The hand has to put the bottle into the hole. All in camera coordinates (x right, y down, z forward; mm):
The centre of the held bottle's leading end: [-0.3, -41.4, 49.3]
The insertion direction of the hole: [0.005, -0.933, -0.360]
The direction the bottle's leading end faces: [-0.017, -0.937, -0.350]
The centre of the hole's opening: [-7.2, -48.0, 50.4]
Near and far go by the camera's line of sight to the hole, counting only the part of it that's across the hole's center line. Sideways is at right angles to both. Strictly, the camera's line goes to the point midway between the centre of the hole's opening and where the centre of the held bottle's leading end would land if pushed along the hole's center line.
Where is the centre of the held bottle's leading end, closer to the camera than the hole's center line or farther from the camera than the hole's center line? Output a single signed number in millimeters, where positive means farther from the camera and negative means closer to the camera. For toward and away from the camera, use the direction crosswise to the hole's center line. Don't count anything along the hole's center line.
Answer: -3.8
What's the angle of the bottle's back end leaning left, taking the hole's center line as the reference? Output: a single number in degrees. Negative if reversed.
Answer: -1.2
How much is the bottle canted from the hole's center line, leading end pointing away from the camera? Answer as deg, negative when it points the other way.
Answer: 0.7
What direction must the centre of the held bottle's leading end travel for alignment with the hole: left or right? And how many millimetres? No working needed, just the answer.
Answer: 6.7 mm left
